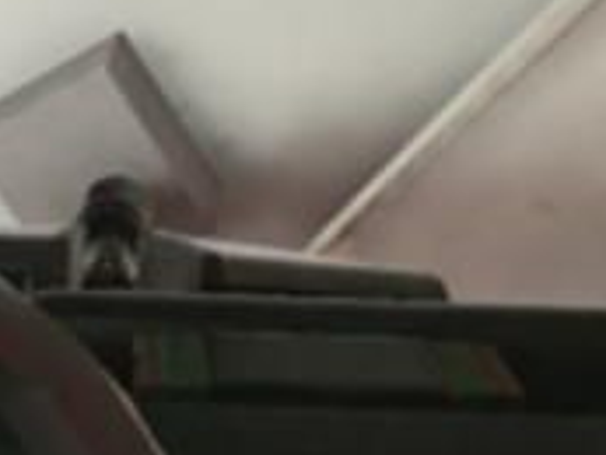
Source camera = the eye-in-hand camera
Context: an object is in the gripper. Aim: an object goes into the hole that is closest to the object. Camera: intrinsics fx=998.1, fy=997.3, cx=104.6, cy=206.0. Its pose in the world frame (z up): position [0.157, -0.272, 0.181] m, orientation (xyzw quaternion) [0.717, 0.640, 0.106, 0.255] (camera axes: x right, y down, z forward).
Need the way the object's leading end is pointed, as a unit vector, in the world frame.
[-0.03, -0.13, -0.99]
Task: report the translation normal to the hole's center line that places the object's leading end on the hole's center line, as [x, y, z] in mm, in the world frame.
[2.0, -0.3, 0.0]
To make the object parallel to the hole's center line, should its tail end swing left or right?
Left
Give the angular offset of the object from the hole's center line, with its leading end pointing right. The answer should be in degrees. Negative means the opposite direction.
-8
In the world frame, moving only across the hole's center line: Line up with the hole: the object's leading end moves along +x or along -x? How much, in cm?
0.20 cm +x
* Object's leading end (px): [111, 224]
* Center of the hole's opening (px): [119, 206]
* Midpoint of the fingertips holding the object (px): [107, 261]
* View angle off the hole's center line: 32°
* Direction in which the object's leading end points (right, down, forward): [0.04, -0.51, 0.86]
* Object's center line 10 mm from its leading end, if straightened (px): [101, 254]
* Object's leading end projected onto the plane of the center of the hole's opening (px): [119, 197]
